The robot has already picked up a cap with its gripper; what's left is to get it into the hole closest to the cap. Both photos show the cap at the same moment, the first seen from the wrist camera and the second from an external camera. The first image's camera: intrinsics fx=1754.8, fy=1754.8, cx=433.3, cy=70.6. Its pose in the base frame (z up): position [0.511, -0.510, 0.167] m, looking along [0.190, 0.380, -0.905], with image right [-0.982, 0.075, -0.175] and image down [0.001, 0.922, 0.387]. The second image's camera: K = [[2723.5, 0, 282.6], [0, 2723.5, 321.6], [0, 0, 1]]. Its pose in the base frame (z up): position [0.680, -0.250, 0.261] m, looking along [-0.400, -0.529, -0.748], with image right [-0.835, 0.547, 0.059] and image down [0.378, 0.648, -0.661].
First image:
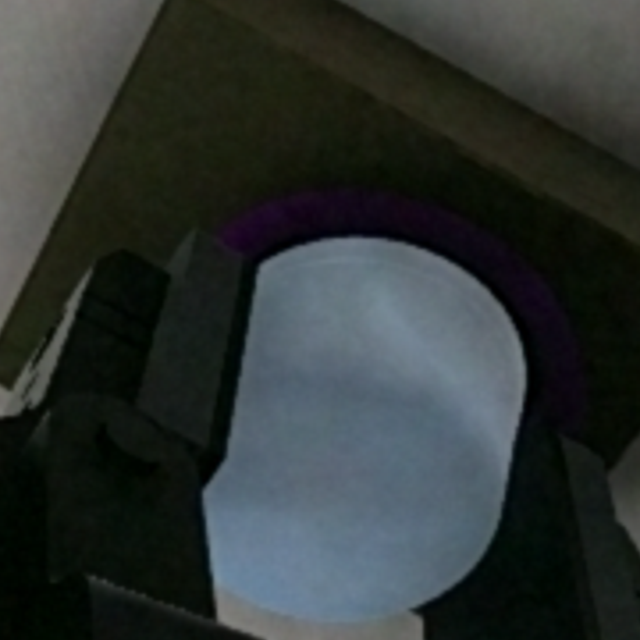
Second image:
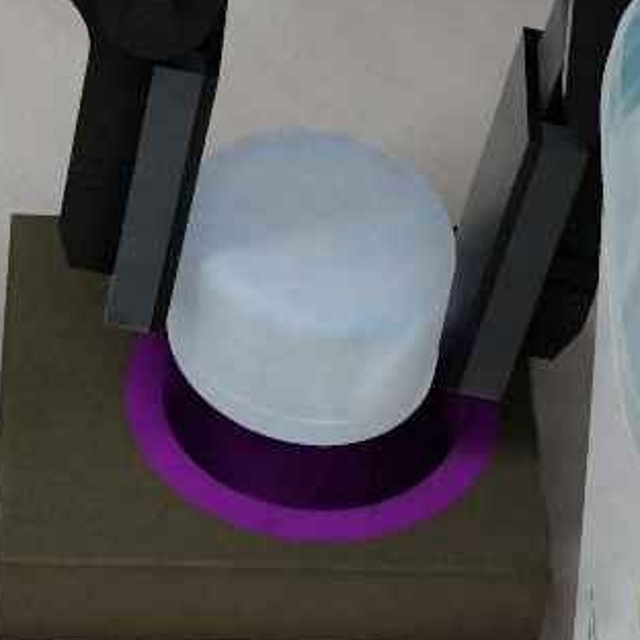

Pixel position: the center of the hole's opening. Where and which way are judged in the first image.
x=373, y=377
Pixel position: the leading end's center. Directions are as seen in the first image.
x=364, y=370
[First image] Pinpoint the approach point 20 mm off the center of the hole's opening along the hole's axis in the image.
x=329, y=493
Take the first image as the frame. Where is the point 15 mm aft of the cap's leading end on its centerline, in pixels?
x=349, y=469
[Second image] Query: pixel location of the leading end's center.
x=301, y=338
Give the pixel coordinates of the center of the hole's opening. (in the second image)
x=313, y=392
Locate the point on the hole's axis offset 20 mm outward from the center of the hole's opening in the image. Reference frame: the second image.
x=325, y=278
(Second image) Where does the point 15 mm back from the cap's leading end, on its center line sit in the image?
x=327, y=253
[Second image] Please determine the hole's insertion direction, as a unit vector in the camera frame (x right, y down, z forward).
[-0.06, 0.66, 0.75]
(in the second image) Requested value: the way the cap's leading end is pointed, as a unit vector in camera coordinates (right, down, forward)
[-0.20, 0.64, 0.74]
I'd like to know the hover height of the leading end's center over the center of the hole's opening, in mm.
5.3 mm
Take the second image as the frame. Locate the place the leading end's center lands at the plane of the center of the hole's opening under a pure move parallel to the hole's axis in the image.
x=298, y=367
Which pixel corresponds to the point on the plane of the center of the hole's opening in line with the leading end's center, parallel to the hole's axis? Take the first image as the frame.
x=375, y=342
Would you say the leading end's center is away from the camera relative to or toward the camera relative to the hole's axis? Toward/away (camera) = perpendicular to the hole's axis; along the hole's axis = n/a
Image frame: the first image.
toward
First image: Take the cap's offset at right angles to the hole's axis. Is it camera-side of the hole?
Yes.
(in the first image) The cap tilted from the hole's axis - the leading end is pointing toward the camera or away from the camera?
toward
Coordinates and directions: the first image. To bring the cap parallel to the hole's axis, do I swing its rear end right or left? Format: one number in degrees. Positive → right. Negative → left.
-8
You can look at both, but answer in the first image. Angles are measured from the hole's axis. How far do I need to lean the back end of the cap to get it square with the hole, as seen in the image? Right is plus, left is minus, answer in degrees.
-8°
